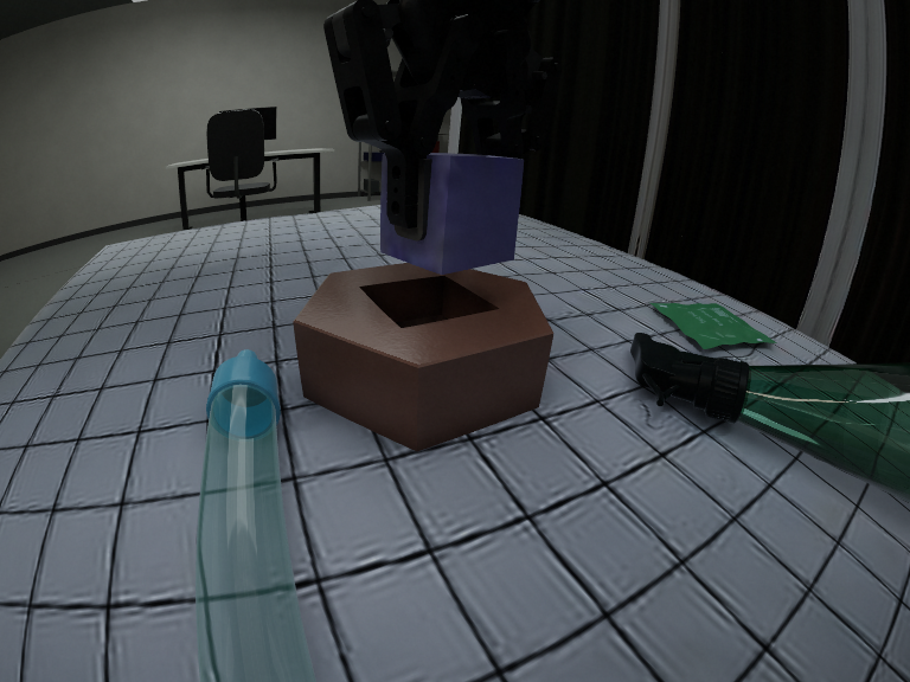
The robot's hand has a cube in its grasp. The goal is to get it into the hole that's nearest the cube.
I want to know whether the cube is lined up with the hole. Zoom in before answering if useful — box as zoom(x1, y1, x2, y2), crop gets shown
zoom(290, 110, 590, 410)
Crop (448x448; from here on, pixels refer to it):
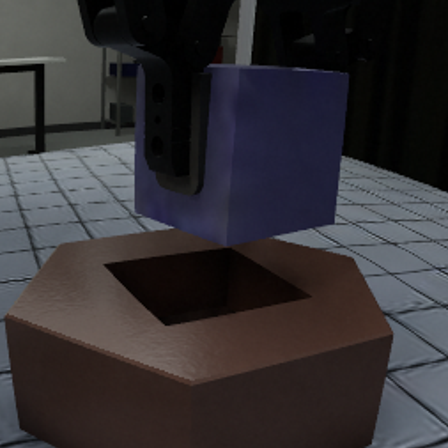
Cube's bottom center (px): [232, 217]
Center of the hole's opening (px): [201, 279]
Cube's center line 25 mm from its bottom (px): [235, 146]
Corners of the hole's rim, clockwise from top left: [100, 264], [228, 245], [314, 297], [165, 326]
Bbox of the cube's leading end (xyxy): [133, 196, 334, 246]
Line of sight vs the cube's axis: 76 deg
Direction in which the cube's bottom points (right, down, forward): [-0.04, 0.90, 0.44]
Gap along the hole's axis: 21 mm
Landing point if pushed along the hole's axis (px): [229, 274]
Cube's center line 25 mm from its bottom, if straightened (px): [236, 146]
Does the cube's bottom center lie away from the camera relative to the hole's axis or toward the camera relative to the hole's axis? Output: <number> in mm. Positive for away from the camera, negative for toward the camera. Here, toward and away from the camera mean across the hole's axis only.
6
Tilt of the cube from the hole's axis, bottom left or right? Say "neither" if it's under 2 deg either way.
neither
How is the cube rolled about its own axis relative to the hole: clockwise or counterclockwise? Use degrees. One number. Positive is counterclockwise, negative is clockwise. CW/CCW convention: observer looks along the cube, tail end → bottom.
10
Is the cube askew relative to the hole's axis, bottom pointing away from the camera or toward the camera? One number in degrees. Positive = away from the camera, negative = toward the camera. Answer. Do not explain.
-2
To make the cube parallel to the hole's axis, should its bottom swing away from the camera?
Yes
